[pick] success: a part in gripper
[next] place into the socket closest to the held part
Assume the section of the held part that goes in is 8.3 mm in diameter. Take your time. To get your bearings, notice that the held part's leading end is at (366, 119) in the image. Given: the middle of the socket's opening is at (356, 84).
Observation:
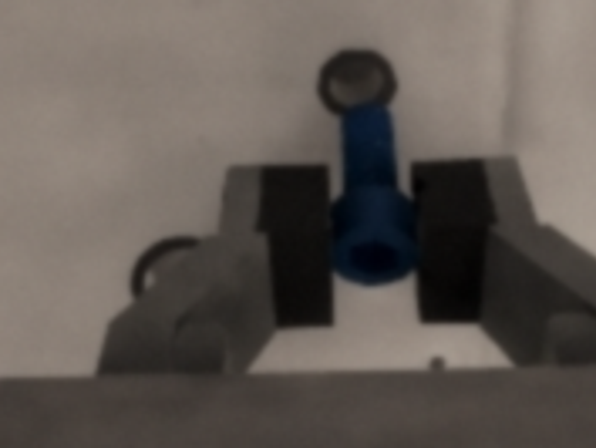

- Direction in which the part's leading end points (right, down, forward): [0.03, -0.70, 0.71]
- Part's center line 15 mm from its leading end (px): (369, 186)
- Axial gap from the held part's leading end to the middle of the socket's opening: 5.5 mm
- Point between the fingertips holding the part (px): (369, 192)
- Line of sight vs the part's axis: 41°
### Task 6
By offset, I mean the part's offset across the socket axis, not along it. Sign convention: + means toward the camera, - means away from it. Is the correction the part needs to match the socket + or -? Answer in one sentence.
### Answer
The correction is +.
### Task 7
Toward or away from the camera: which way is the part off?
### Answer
Away from the camera
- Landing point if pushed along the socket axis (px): (362, 104)
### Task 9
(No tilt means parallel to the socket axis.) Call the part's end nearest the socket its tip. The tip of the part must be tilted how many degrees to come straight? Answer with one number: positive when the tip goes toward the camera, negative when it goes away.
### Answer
-13°
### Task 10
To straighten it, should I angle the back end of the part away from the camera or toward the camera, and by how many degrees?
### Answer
Toward the camera, 13 degrees
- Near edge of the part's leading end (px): (360, 100)
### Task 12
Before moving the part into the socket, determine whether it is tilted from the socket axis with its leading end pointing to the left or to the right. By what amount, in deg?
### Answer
7° right
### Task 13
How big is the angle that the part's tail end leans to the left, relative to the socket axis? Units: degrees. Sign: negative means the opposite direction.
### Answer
7
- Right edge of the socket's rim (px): (383, 78)
